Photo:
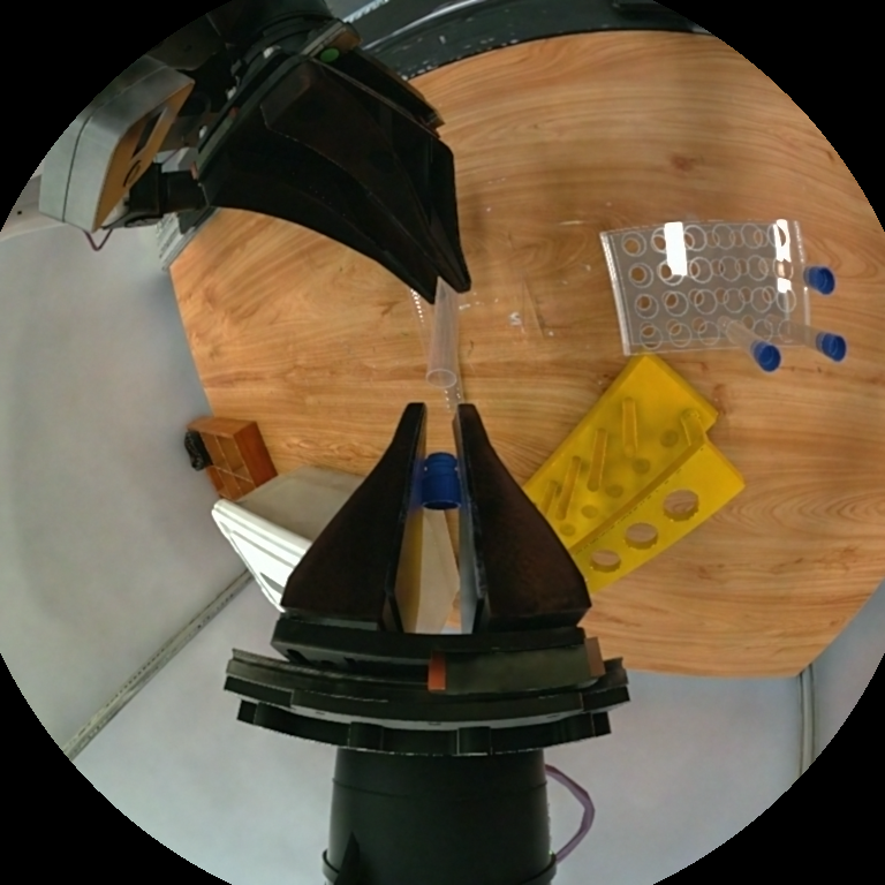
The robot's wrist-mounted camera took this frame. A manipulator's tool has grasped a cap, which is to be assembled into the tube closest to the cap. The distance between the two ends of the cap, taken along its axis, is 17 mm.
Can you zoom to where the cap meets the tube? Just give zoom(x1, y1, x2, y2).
zoom(320, 340, 590, 610)
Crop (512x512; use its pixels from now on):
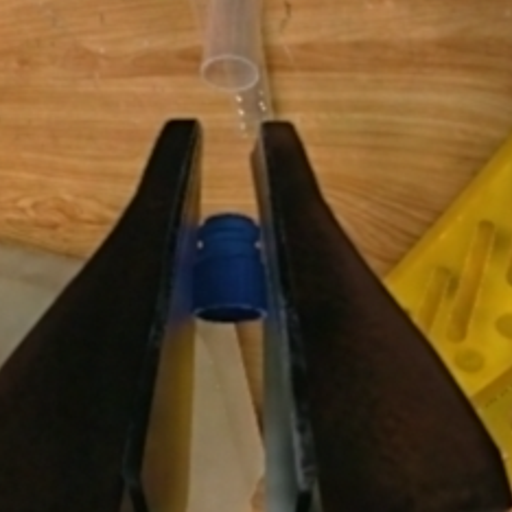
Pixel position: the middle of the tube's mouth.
[229, 74]
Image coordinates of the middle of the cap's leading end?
[229, 222]
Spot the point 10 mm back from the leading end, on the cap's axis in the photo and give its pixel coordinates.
[229, 276]
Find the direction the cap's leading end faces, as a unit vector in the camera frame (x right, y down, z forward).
[-0.01, -0.91, 0.42]
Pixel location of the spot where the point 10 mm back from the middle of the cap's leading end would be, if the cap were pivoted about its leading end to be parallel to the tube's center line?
[225, 276]
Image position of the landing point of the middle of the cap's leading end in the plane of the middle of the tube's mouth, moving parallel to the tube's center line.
[240, 62]
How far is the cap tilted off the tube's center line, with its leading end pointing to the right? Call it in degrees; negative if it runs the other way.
-4
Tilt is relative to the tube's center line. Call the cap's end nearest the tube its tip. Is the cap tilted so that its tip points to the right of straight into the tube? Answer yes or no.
no
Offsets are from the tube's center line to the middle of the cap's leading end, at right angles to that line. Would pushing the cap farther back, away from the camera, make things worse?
No
